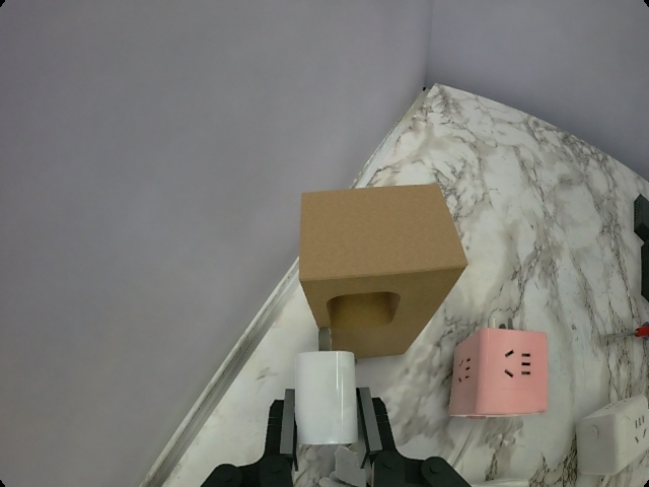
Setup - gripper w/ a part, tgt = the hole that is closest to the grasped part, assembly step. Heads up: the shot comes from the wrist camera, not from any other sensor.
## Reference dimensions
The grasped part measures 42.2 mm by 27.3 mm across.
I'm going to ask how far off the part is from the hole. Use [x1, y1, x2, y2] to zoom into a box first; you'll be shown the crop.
[250, 220, 500, 470]
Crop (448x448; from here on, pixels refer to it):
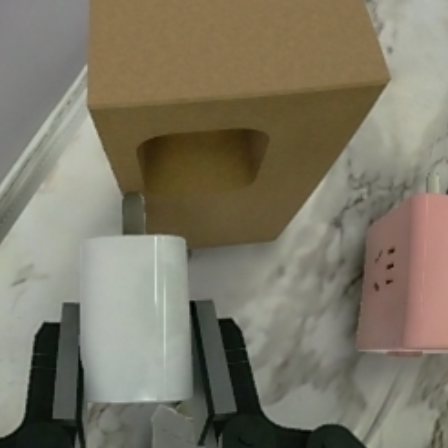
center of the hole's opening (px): (201, 168)
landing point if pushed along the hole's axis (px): (134, 197)
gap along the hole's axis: 0.3 mm
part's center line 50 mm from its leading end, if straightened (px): (139, 368)
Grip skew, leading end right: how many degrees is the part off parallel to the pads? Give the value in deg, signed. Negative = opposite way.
0
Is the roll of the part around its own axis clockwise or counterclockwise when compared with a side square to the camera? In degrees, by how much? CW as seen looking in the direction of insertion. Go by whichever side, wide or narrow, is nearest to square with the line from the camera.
counterclockwise, 2°
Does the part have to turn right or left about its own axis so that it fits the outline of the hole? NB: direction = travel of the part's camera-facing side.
left
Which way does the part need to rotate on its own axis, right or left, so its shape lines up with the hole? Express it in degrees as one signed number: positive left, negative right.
3
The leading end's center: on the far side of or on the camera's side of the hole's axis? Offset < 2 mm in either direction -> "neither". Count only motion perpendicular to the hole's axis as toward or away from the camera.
far side
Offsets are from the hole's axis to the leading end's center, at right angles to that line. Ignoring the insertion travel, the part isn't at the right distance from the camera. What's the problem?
It's too far from the camera.
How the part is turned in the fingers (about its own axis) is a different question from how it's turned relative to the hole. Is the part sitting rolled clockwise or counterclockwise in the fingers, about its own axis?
counterclockwise
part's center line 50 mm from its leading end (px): (137, 368)
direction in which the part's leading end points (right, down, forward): [-0.02, -0.82, 0.58]
